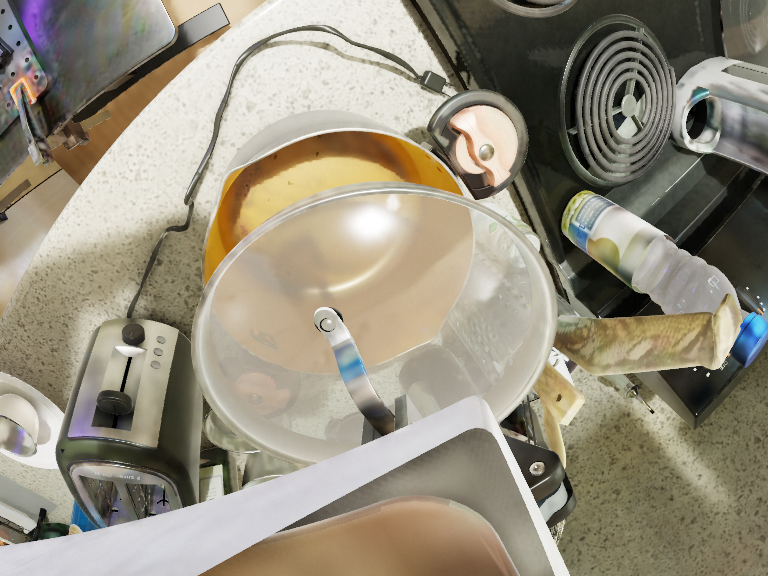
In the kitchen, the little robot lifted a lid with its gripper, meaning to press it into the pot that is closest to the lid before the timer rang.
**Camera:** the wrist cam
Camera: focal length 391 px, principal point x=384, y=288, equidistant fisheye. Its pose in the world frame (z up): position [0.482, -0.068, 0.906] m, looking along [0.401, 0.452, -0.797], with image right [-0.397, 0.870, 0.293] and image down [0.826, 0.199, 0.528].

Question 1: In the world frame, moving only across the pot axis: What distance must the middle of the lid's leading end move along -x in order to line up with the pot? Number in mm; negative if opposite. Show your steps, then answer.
Move right ≈ 1.9 mm, along [-0.67, 0.75, 0.00]
Move to the far side ≈ -12.2 mm, along [0.75, 0.67, 0.00]
x: 1.9 × -0.67 + -12.2 × 0.75 = -10.4 mm
Final answer: 10.4
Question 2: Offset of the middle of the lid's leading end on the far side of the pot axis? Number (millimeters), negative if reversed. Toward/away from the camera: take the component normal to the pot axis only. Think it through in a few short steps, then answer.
Leading end at x=377, y=344, pot at x=348, y=271
Gap along the axis ≈ 75.4 mm
Pushed straight in, it lands at x=351, y=284
Its miss has a component of 12.9 px to the far side
Scale that way ≈ 1.05 px/mm
Offset = 12.9 / 1.05 = 12.3 mm
Final answer: 12.3
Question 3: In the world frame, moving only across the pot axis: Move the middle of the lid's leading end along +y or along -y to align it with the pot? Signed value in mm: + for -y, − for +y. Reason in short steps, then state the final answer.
Move right ≈ 1.9 mm, along [-0.67, 0.75, 0.00]
Move to the far side ≈ -12.2 mm, along [0.75, 0.67, 0.00]
y: 1.9 × 0.75 + -12.2 × 0.67 = -6.7 mm
Final answer: 6.7
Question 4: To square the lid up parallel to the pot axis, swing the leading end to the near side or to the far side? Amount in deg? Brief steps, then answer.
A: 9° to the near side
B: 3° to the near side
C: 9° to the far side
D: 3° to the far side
Leading end at x=377, y=344
50 mm back along its center line: x=390, y=402
If it were straight, that would be at x=402, y=400
The difference has a component of 2.7 px to the near side
At about 1.07 px/mm, that's 2.7 / 1.07 = 2.5 mm
Its back end leans asin(2.5 / 50) = 3° that way, so its leading end points to the far side
Final answer: B
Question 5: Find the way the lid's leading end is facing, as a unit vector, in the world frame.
[-0.05, 0.14, -0.99]
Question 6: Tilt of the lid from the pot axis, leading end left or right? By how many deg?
right, 8°
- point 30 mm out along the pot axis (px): x=357, y=292
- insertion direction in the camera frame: [-0.29, -0.53, 0.80]
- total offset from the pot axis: 12.4 mm
